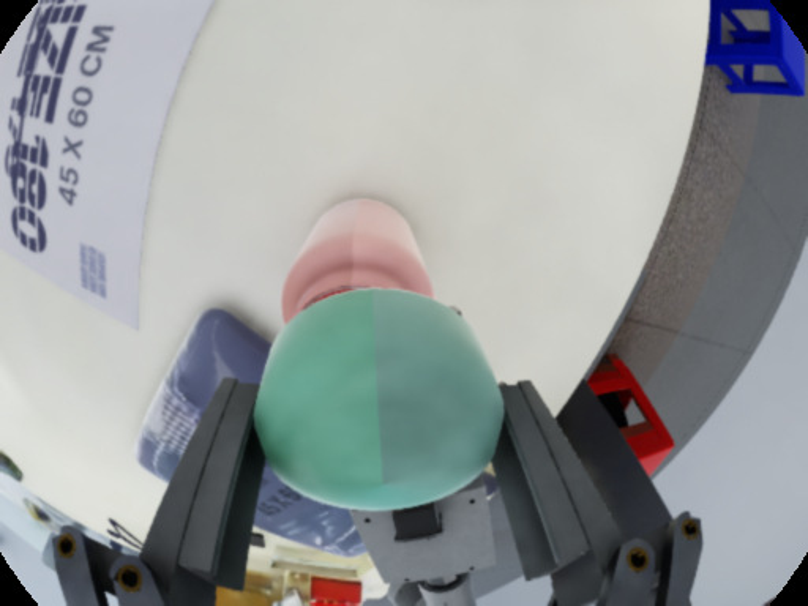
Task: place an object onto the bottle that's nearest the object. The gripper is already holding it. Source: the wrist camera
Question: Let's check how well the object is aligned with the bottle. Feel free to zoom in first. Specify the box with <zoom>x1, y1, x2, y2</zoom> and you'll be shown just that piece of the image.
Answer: <zoom>230, 180, 590, 540</zoom>
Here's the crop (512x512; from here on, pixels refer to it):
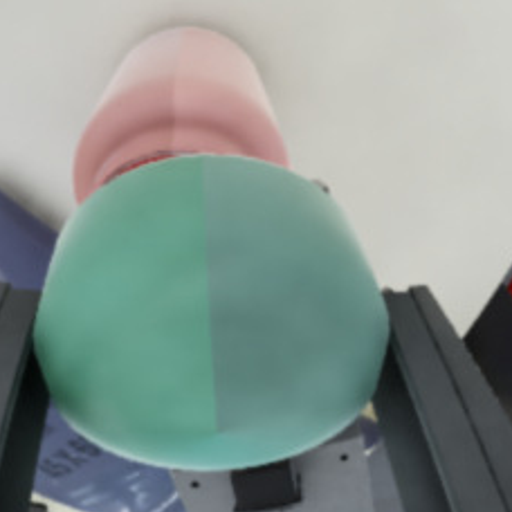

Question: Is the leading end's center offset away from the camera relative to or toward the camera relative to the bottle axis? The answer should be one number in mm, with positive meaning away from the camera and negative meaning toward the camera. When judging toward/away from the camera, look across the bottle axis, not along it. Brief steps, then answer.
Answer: Leading end at (208, 282), bottle at (178, 226)
Gap along the axis ≈ 32.8 mm
Pushed straight on, it lands at (206, 208)
Its miss has a component of 18.5 px toward the camera
Scale that way ≈ 2.75 px/mm
Offset = 18.5 / 2.75 = 6.7 mm
So: -6.7

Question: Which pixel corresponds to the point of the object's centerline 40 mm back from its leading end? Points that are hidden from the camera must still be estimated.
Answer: (217, 429)

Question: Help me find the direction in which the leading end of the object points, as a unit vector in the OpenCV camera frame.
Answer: [-0.10, -0.49, 0.87]

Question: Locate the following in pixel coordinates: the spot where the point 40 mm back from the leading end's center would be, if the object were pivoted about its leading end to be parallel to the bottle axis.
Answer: (216, 429)
